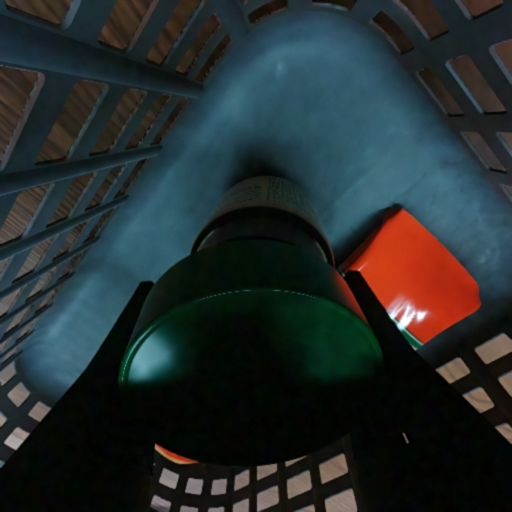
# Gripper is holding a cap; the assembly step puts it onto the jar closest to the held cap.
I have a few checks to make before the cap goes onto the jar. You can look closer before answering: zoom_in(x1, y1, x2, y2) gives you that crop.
zoom_in(40, 170, 350, 480)
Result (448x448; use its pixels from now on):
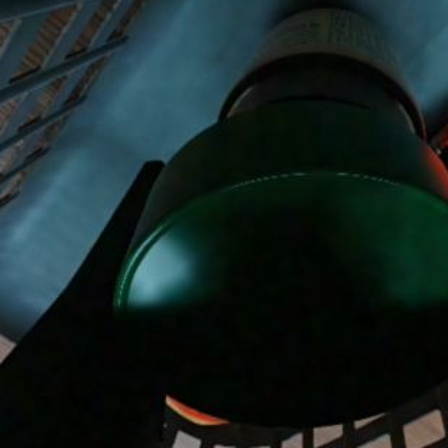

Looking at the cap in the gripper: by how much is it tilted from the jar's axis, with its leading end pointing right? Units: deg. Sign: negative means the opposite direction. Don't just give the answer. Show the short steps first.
Leading end at [304, 240]
20 mm back along its center line: [310, 323]
If it were straight, that would be at [294, 322]
The difference has a component of 15.9 px right
At about 5.86 px/mm, that's 15.9 / 5.86 = 2.7 mm
Its back end leans asin(2.7 / 20) = 8° that way, so its leading end points left
=> -8

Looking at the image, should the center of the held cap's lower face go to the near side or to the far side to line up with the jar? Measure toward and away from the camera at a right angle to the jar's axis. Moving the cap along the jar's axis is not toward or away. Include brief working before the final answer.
Leading end at [304, 240], jar at [313, 195]
Gap along the axis ≈ 24.3 mm
Pushed straight on, it lands at [312, 175]
Its miss has a component of 19.9 px to the near side
Scale that way ≈ 3.07 px/mm
Offset = 19.9 / 3.07 = 6.5 mm
=> Far side

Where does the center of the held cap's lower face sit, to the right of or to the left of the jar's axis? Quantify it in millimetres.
0.9 mm left
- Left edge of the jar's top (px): [204, 182]
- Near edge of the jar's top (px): [325, 94]
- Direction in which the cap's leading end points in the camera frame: [-0.06, -0.47, 0.88]
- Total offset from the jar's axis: 6.6 mm
